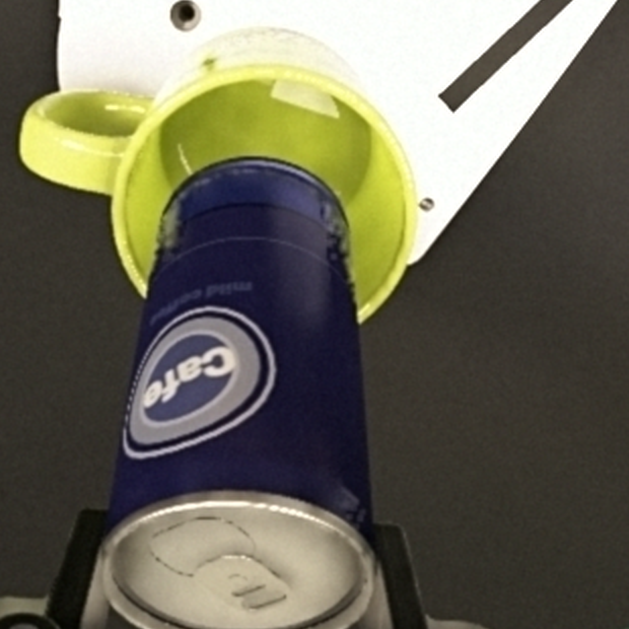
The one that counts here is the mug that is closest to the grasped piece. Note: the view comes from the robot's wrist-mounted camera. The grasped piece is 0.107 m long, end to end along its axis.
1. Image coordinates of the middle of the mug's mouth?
(265, 218)
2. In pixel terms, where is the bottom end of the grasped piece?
(254, 236)
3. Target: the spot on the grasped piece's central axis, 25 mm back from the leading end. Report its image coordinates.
(251, 298)
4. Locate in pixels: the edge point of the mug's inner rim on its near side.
(267, 77)
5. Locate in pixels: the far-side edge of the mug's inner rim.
(262, 346)
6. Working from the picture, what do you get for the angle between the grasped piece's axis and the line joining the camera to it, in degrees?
36
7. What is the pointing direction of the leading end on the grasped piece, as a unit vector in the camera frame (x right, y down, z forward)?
[0.04, -0.66, 0.75]
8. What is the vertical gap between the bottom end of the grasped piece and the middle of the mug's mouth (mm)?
14.4
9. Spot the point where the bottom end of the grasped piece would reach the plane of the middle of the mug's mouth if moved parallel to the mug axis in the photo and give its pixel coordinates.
(255, 218)
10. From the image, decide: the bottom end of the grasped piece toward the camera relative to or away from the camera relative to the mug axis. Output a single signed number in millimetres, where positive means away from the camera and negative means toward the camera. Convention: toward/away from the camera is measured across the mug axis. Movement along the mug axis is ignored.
0.1
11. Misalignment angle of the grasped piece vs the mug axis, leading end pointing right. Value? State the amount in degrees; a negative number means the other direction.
1
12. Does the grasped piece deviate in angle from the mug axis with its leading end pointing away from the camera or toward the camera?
Toward
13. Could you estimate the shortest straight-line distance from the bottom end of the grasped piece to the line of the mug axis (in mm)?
2.8
